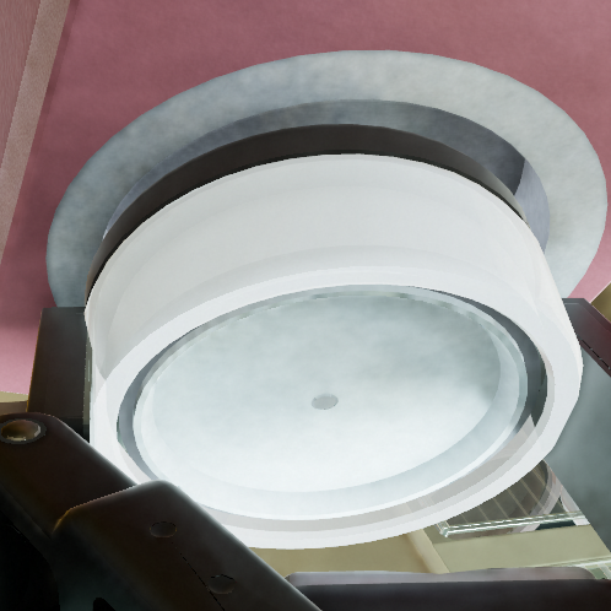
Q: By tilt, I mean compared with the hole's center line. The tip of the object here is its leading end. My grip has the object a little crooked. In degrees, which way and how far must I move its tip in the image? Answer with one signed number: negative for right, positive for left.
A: -2°
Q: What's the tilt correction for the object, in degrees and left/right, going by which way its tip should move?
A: 2° right
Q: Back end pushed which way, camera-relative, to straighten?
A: Away from the camera.
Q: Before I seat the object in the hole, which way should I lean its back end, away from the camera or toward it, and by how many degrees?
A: Away from the camera, by 4 degrees.
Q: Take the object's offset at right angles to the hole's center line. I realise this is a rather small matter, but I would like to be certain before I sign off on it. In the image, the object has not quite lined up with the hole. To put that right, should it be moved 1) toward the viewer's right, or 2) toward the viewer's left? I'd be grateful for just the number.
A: 1
